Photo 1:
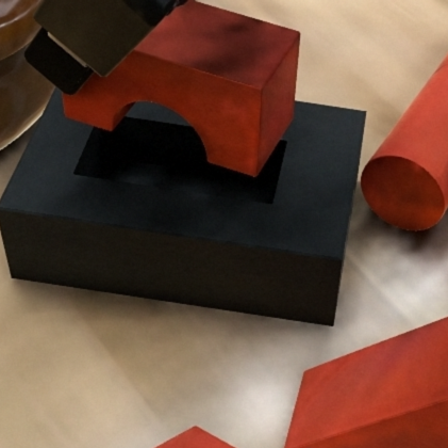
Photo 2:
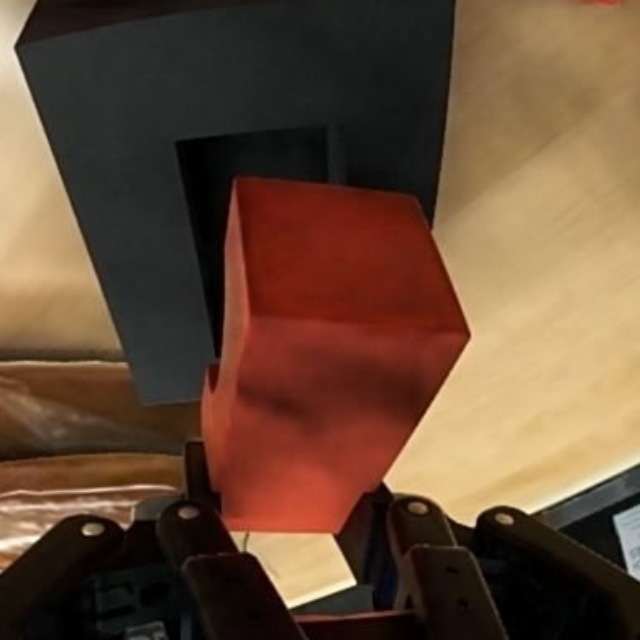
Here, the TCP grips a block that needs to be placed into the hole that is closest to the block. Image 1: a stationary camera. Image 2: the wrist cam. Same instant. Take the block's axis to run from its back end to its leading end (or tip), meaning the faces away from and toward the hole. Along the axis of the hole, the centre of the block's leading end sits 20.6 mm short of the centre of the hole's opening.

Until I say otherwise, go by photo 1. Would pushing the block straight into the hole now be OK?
Not yet. Turn the block 12° counterclockwise, as seen from its back end. Shift the block 3 mm to the far side. Then guide it straight in.

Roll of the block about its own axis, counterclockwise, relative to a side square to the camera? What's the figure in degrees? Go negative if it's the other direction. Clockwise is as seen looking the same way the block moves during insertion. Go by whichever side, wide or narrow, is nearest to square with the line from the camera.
-25
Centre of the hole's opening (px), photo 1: (183, 157)
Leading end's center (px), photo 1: (180, 118)
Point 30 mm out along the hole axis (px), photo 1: (180, 92)
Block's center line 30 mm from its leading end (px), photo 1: (179, 48)
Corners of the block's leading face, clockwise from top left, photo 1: (111, 63), (293, 119), (256, 178), (64, 117)
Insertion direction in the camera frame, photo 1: [-0.09, 0.63, 0.77]
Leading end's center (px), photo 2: (293, 315)
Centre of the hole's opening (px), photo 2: (271, 258)
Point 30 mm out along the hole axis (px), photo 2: (286, 348)
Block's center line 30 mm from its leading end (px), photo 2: (308, 422)
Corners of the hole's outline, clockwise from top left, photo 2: (173, 141), (346, 123), (339, 346), (215, 358)
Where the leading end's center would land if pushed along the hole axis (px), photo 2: (282, 256)
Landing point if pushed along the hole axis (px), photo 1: (182, 161)
